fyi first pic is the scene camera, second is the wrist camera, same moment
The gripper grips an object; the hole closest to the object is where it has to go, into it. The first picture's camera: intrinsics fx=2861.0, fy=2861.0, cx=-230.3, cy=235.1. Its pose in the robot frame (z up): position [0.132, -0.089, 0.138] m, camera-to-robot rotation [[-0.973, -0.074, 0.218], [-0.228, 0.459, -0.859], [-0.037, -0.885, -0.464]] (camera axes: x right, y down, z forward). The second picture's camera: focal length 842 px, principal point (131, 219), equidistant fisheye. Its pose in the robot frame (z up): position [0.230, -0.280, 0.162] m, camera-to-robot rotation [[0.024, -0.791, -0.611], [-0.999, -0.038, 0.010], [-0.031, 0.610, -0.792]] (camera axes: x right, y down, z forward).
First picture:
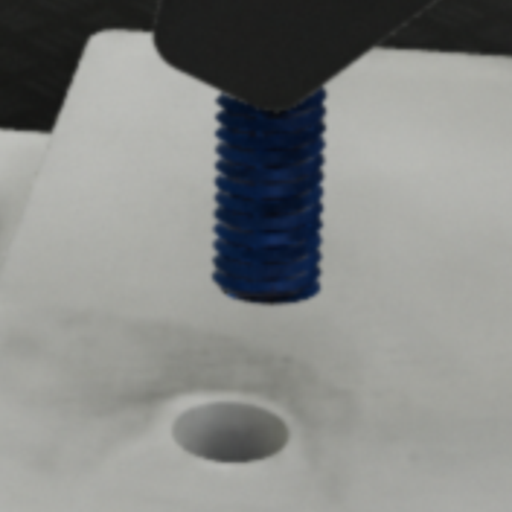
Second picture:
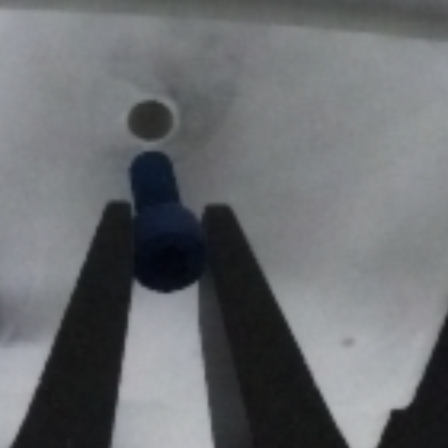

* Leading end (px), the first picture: (266, 285)
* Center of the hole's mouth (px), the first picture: (229, 430)
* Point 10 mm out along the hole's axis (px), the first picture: (234, 318)
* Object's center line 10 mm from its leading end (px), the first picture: (269, 160)
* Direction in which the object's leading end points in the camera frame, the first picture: [0.04, 0.94, 0.35]
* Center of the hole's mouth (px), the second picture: (150, 121)
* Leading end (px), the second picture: (150, 167)
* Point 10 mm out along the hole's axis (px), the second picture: (149, 149)
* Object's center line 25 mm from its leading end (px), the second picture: (167, 252)
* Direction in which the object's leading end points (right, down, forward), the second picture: [-0.09, -0.59, 0.80]
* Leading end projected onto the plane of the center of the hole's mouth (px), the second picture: (151, 130)
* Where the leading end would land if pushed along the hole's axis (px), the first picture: (258, 431)

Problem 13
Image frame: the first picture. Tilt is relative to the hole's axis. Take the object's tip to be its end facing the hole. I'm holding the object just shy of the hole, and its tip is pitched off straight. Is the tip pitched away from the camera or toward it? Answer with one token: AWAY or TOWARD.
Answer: TOWARD
